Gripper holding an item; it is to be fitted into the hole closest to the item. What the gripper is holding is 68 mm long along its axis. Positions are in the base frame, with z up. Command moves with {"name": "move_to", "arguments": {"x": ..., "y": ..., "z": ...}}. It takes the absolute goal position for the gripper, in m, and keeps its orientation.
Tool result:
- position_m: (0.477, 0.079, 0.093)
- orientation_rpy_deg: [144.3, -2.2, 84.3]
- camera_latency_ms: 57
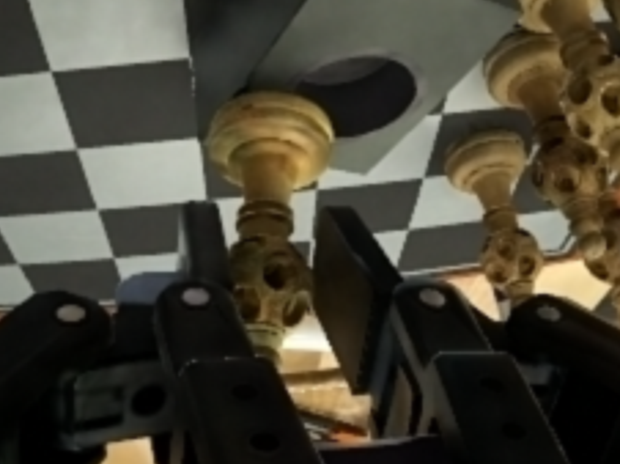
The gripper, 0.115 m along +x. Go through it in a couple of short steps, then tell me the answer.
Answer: Now at (0.477, 0.079, 0.093)
Move by (0.115, 0.000, 0.000)
x: 0.477 + 0.115 = 0.592
y: 0.079 + 0.000 = 0.079
z: 0.093 + 0.000 = 0.093
Answer: {"name": "move_to", "arguments": {"x": 0.592, "y": 0.079, "z": 0.093}}

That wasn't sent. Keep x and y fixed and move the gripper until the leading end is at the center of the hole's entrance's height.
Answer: {"name": "move_to", "arguments": {"x": 0.477, "y": 0.079, "z": 0.087}}
